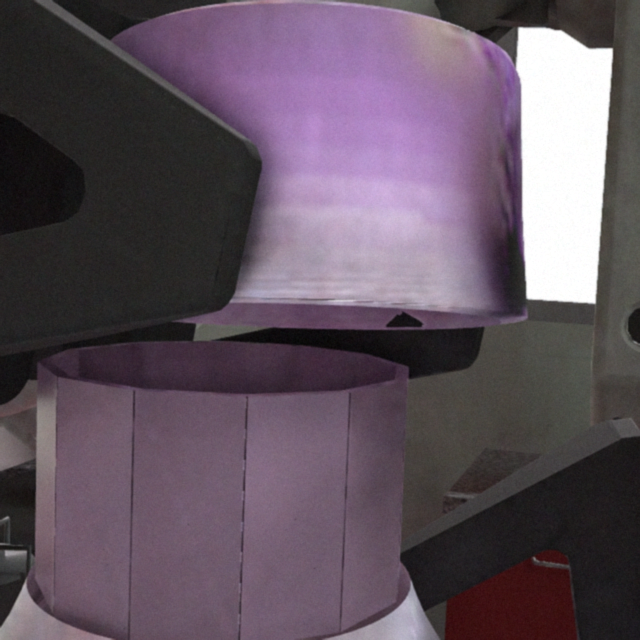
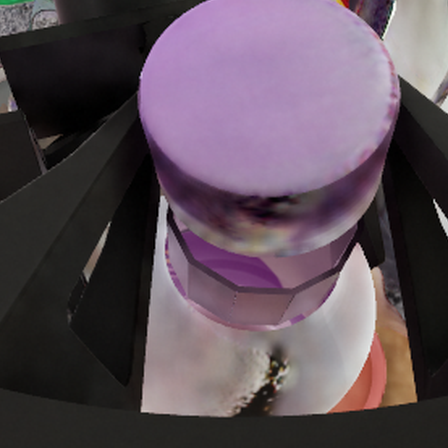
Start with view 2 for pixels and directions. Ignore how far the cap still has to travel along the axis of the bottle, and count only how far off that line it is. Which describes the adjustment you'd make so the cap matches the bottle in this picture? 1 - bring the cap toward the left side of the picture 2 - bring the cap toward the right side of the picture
2
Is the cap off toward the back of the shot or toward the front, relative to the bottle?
Toward the back
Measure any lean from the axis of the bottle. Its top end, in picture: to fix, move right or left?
right
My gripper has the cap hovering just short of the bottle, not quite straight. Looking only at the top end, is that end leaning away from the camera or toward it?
Toward the camera.
